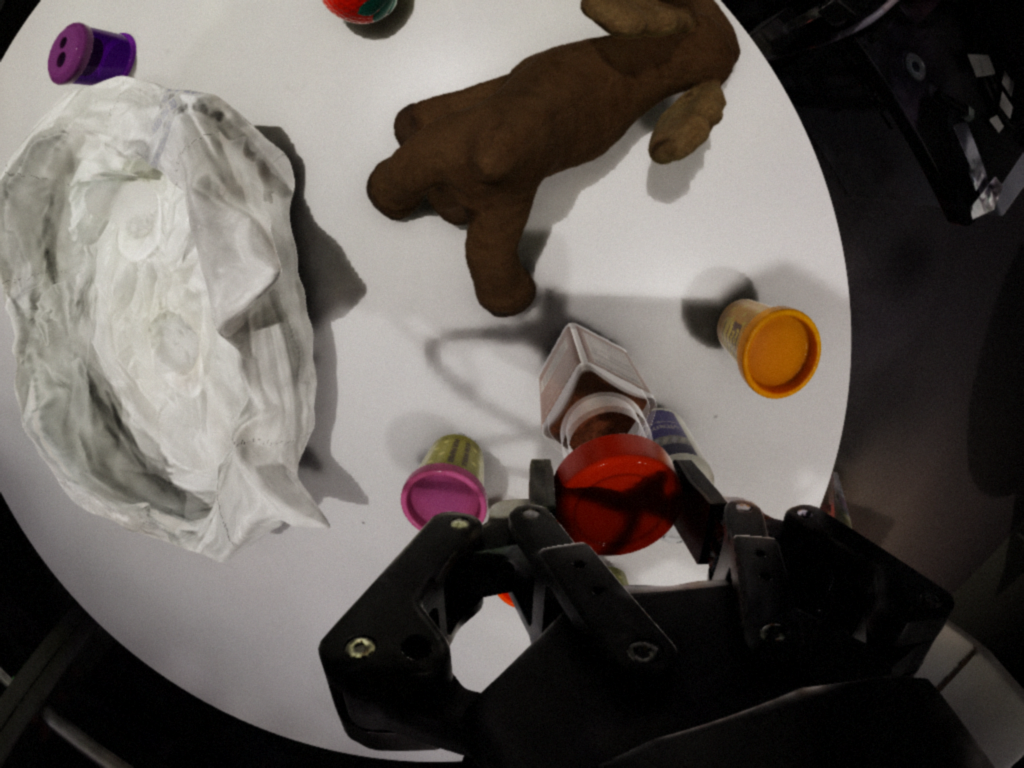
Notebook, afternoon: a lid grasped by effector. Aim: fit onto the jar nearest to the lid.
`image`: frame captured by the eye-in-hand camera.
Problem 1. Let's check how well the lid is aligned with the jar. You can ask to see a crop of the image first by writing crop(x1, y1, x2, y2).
crop(500, 350, 730, 580)
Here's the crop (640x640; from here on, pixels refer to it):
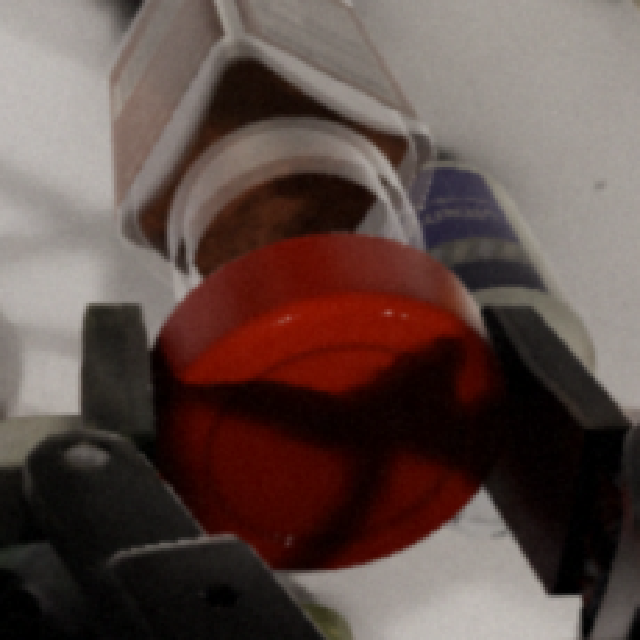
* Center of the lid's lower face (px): (317,379)
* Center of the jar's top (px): (301,274)
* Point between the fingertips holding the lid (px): (306,365)
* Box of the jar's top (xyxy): [174, 156, 425, 380]
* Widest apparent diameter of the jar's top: 255 px
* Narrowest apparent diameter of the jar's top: 218 px
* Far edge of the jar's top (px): (329,375)
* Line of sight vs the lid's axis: 40°
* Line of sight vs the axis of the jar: 31°
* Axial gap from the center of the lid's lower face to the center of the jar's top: 31.9 mm
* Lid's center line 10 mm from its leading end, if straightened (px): (329,424)
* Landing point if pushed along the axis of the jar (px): (284,258)
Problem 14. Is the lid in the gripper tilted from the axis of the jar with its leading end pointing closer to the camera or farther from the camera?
Closer
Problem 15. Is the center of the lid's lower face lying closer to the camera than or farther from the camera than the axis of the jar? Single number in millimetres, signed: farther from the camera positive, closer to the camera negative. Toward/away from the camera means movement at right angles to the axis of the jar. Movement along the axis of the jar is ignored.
-3.3
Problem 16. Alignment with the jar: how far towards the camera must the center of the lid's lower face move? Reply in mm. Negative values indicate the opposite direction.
-3.3
